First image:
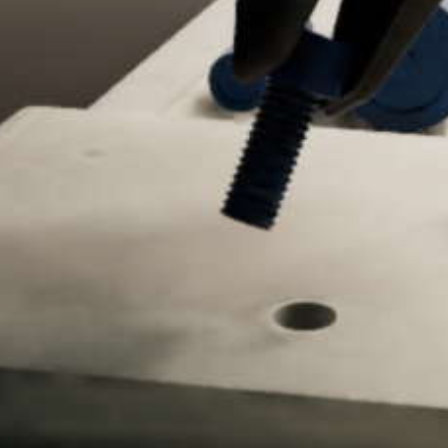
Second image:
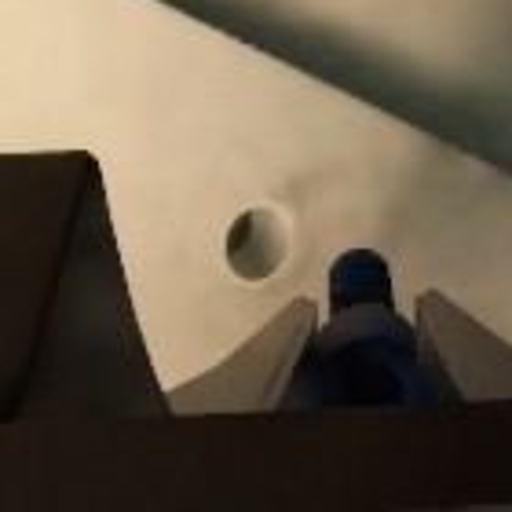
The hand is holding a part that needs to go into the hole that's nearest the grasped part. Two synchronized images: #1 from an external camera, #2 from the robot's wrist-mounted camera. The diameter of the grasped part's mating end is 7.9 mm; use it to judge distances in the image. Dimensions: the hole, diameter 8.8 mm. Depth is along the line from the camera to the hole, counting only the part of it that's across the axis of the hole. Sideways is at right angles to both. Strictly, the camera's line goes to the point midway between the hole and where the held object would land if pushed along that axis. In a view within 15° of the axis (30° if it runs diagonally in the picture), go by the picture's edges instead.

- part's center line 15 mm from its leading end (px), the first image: [283, 119]
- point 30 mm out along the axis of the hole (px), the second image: [355, 297]
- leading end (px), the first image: [246, 221]
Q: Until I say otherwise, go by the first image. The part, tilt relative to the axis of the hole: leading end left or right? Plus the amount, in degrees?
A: 20° left
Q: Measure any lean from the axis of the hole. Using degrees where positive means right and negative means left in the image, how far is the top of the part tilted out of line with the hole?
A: 20°
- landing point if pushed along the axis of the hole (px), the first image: [246, 315]
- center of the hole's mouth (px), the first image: [304, 315]
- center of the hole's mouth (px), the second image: [257, 243]
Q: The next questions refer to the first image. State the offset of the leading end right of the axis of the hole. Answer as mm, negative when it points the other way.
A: -8.2
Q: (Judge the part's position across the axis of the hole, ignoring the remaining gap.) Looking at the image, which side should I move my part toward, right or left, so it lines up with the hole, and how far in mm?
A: Right, 8.2 mm
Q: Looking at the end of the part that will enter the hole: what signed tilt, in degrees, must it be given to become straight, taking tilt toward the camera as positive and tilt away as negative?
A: -16°
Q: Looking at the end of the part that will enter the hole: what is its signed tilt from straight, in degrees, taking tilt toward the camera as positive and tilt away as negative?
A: 16°
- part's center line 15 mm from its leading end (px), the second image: [364, 336]
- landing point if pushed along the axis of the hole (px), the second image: [312, 253]
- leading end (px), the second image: [358, 277]
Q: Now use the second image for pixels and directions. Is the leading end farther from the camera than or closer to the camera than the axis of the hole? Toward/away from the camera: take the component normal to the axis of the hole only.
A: farther
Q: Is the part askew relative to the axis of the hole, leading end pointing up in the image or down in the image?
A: up
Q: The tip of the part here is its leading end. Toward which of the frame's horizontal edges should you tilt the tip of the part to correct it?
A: Toward the bottom edge
